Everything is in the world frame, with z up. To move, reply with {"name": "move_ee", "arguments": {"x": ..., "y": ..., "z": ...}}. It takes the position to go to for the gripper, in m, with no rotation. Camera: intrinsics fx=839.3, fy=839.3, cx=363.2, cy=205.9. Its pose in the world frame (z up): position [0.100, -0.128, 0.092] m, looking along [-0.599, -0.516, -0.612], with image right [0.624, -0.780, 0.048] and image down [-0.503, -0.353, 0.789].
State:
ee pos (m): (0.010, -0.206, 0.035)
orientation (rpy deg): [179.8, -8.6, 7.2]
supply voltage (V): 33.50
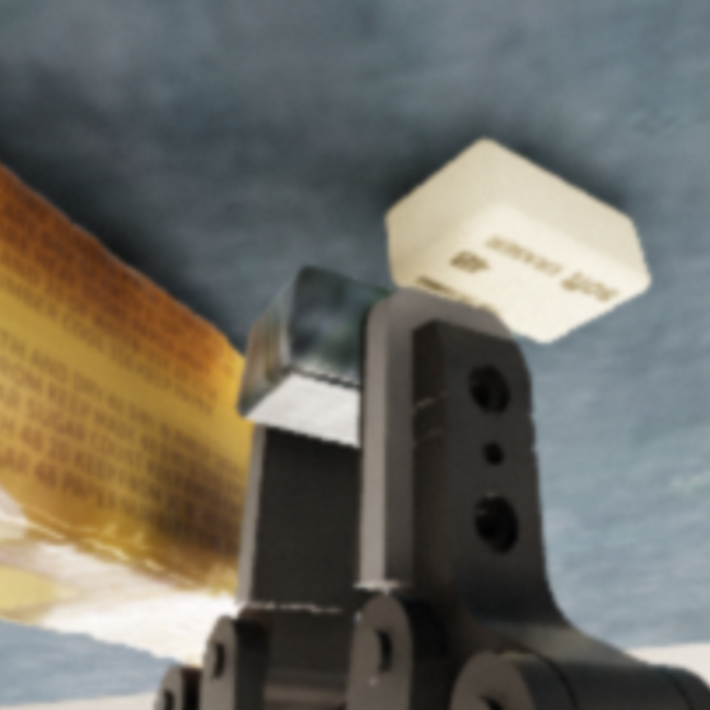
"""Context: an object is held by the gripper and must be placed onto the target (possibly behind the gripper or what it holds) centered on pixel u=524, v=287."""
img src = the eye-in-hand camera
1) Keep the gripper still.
{"name": "move_ee", "arguments": {"x": 0.010, "y": -0.206, "z": 0.035}}
